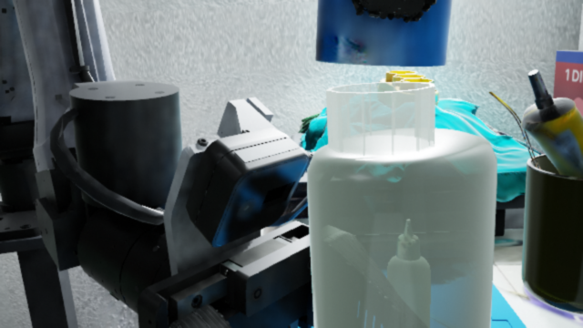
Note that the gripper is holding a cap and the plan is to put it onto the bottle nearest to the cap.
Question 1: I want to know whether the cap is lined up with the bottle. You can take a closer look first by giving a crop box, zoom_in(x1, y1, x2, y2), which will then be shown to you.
zoom_in(280, 0, 460, 180)
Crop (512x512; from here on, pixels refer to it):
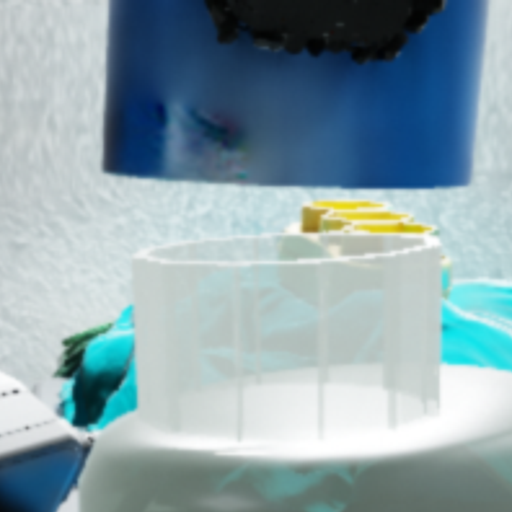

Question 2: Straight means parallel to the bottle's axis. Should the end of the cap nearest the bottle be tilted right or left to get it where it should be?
right

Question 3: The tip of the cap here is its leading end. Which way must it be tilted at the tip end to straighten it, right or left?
right

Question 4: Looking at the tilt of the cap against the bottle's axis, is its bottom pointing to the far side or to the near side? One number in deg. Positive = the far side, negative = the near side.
0

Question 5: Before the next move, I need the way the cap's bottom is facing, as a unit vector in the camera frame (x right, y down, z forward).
[-0.03, 0.97, 0.25]

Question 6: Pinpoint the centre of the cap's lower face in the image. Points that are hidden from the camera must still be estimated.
(282, 176)

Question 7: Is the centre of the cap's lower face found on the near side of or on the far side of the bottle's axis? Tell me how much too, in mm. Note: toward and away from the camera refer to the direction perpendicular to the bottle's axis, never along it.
Hard to tell from this view: somewhere between 9.0 mm to the near side and 3.0 mm to the far side. A closer look or another angle would help.

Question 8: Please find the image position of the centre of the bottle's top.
(284, 246)

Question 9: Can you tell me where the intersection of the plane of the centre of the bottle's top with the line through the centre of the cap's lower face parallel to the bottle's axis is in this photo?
(283, 246)

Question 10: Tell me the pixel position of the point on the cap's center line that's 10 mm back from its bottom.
(289, 78)
